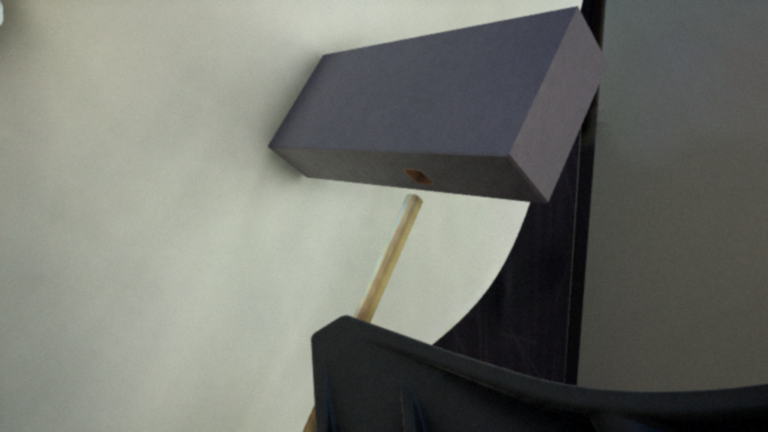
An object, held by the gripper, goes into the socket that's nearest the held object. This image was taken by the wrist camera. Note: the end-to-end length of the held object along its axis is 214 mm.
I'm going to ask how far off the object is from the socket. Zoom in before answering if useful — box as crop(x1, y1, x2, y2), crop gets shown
crop(350, 140, 490, 280)
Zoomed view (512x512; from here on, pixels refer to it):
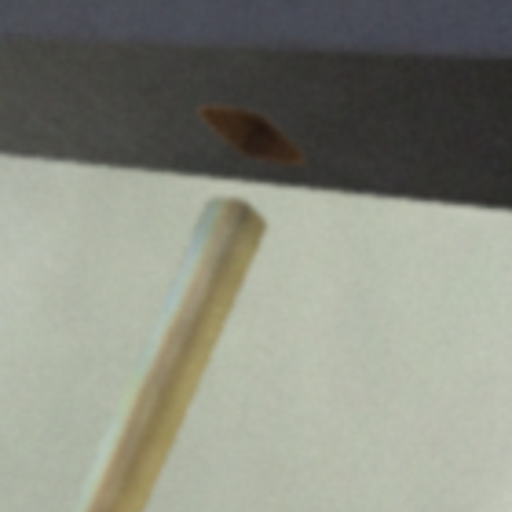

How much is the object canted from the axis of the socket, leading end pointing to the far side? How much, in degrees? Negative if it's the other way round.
3.9

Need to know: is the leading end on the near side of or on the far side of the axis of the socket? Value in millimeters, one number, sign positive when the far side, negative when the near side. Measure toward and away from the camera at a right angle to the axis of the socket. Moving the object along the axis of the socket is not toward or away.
1.8

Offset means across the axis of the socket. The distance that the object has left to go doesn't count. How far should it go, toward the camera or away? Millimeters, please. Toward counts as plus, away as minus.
+1.8 mm

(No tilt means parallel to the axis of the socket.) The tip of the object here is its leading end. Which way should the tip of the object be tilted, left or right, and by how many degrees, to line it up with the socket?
Right, 3.1 degrees

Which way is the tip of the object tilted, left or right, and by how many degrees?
Left, 3.1 degrees

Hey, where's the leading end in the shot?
(238, 210)

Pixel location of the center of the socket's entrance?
(251, 135)

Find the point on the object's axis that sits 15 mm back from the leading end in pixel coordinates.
(166, 374)

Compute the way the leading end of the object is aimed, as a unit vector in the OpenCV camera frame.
[0.39, -0.86, 0.33]

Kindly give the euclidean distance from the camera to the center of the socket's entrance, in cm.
15.9 cm

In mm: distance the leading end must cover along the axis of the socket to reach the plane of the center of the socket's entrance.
5.6 mm

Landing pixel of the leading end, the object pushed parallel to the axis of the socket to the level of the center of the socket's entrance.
(268, 152)

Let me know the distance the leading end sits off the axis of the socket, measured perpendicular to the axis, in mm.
2.5 mm
